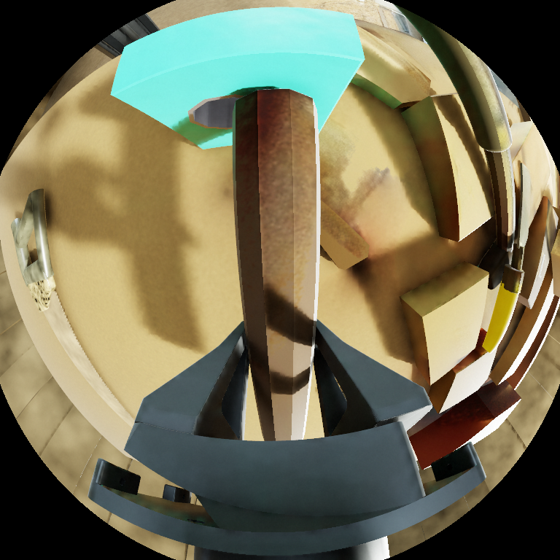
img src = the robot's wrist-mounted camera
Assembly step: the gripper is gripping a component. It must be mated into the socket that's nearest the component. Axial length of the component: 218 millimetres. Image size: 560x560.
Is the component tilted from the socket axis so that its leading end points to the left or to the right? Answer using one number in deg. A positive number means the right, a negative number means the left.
-0.3

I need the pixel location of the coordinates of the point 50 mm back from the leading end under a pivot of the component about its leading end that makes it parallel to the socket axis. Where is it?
(276, 218)

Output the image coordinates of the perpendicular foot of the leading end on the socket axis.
(229, 121)

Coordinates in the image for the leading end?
(274, 107)

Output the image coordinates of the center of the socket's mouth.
(229, 114)

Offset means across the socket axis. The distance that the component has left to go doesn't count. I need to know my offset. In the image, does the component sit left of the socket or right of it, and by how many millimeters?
Right of it, 20.1 mm

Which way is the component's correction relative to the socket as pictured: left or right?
Left

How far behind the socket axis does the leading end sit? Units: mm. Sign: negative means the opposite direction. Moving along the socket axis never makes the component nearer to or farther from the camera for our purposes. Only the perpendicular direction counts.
-14.1

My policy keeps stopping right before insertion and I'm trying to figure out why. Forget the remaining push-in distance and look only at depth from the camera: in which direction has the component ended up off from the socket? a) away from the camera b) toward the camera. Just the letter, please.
b

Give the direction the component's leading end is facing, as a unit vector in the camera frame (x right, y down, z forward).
[-0.02, -0.94, -0.34]
